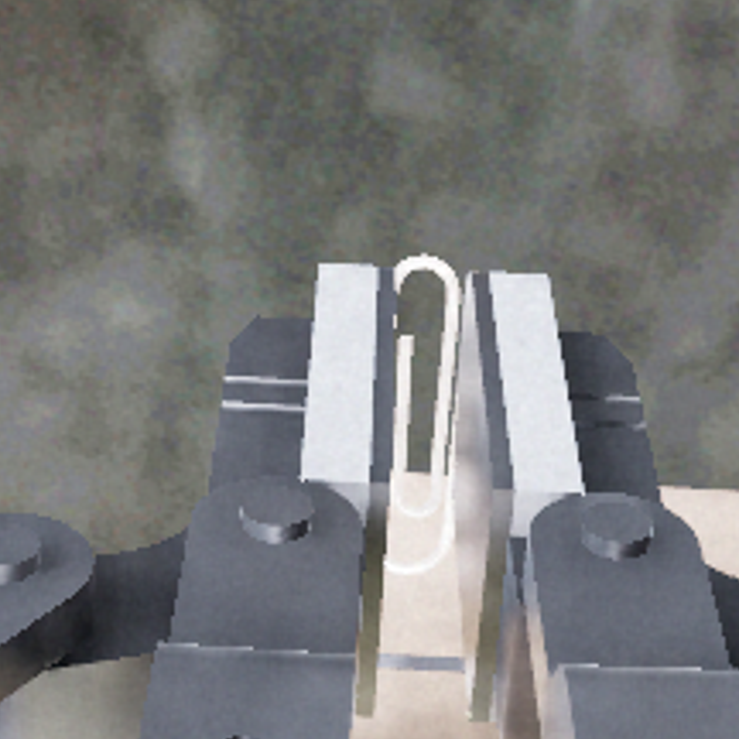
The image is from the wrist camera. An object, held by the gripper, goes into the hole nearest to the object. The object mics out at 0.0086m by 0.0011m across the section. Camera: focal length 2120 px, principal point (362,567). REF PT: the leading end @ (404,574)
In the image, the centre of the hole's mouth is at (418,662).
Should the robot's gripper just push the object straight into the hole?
Not yet. Tilt the object's back end 12° toward the viewer, pivoting on its leading end. Shift the object 1.9 mm to the right. Then push it straight in.

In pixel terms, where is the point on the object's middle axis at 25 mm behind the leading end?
(428,302)

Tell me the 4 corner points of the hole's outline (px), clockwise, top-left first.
(363,653), (471,658), (473,672), (363,666)

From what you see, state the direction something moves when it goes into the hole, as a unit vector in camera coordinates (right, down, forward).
[-0.06, 0.91, 0.41]

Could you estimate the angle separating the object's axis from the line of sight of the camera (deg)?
77°

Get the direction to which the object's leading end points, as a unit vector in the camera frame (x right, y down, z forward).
[-0.08, 0.97, 0.22]

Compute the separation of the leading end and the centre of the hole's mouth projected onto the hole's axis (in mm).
8.9 mm

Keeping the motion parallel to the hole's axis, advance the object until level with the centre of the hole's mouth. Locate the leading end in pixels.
(397,661)
